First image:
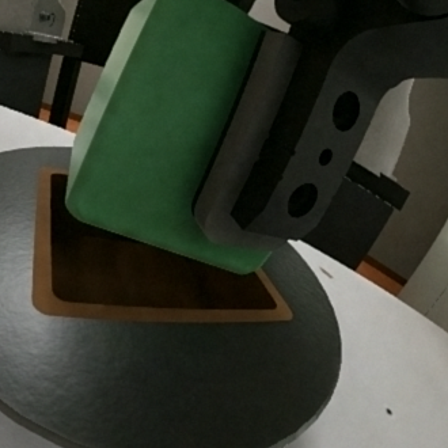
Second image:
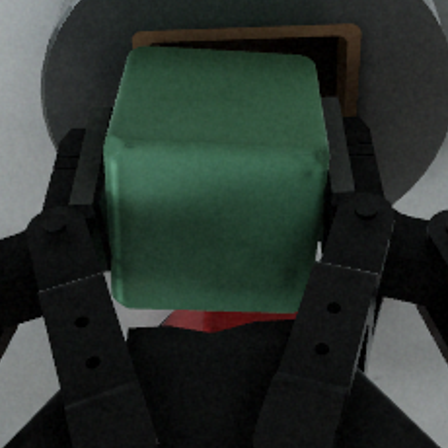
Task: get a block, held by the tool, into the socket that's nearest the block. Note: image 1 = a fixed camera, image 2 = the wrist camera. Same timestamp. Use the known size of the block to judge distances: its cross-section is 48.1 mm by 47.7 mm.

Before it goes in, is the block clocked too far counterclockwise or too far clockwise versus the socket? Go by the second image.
clockwise

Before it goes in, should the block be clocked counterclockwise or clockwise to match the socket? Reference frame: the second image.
counterclockwise

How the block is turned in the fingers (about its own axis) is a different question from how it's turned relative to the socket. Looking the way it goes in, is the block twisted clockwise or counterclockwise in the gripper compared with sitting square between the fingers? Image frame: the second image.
It's twisted clockwise in the gripper.

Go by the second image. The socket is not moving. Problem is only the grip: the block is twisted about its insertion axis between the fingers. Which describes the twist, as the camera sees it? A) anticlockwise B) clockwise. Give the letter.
B

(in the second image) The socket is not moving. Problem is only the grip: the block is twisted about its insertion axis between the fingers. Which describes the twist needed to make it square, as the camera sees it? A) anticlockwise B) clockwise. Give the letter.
A

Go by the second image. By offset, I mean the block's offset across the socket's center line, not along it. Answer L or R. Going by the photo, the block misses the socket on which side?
L

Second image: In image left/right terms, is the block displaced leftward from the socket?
Yes

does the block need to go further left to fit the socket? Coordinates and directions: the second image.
no

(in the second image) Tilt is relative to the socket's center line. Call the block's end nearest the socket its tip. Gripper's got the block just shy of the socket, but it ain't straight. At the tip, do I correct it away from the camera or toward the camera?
Toward
